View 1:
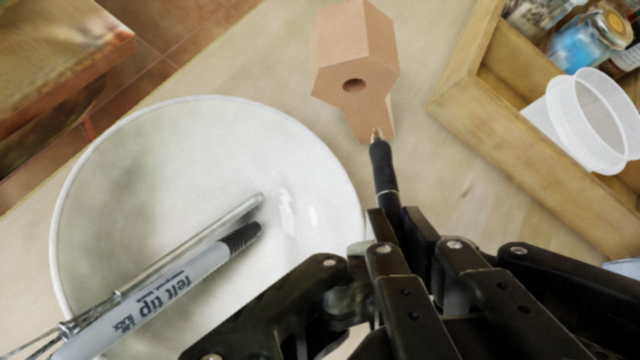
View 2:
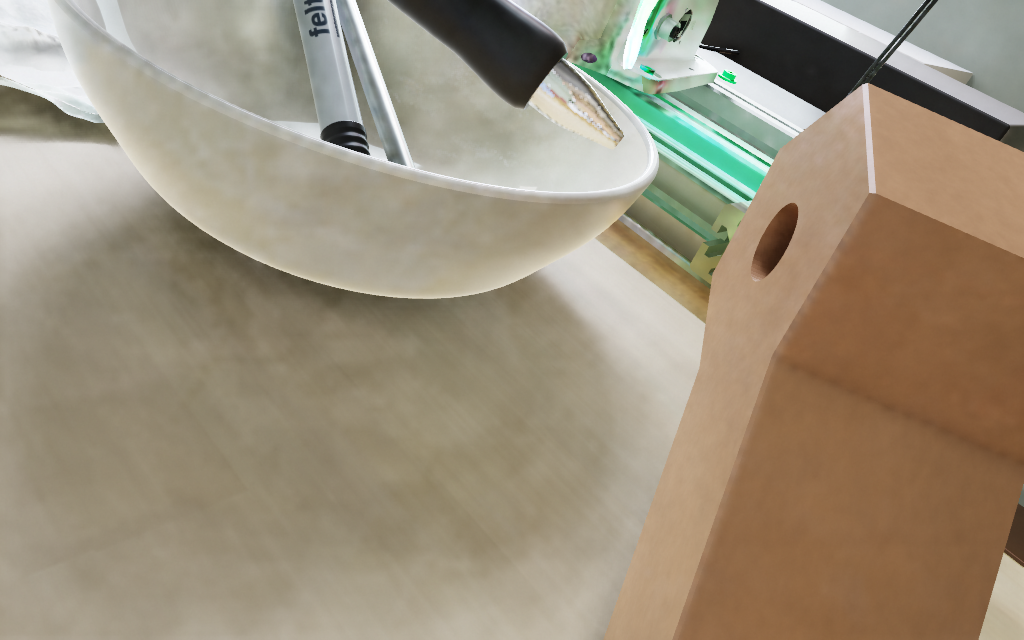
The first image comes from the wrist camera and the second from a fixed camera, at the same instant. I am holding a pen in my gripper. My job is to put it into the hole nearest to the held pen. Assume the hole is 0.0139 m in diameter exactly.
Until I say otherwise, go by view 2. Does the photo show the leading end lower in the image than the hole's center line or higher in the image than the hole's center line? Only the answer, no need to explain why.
higher
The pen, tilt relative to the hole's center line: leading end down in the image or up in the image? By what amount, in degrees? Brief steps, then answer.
Leading end at [618, 142]
20 mm back along its center line: [514, 54]
If it were straight, that would be at [494, 88]
The difference has a component of 39.4 px up in the image
At about 7.12 px/mm, that's 39.4 / 7.12 = 5.5 mm
Its tail end leans asin(5.5 / 20) = 16° that way, so its leading end points down in the image
=> 16 degrees down
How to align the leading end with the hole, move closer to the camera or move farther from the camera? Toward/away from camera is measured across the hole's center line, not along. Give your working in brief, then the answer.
View 2: leading end at [618, 142], hole at [773, 242]
View 1: leading end at [375, 128], hole at [354, 85]
Let g be the gap along the axis, d the offset away from view 2's camera, and s the offset downward in view 2
s ≈ -4.5 mm
In view 2 it looks 26.3 mm out along the axis: 0.95 g + 0.31 d + 0.01 s = 26.3
In view 1 it looks 9.7 mm across the axis (right is positive): -0.97 d - 0.23 s = 9.7
Solving: g = 30.6 mm, d = -8.9 mm
=> farther
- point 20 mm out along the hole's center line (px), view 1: [356, 115]
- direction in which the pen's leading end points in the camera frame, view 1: [-0.03, -0.79, 0.61]
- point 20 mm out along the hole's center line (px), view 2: [662, 194]
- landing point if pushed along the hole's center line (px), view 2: [805, 223]
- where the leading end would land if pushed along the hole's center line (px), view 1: [370, 81]
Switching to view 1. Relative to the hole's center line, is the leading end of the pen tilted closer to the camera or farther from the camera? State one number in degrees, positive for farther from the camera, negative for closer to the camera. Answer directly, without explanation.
+16
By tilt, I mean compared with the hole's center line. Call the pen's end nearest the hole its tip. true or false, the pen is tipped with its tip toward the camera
false
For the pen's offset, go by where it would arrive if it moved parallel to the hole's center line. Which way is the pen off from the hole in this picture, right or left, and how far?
Right, 9.7 mm
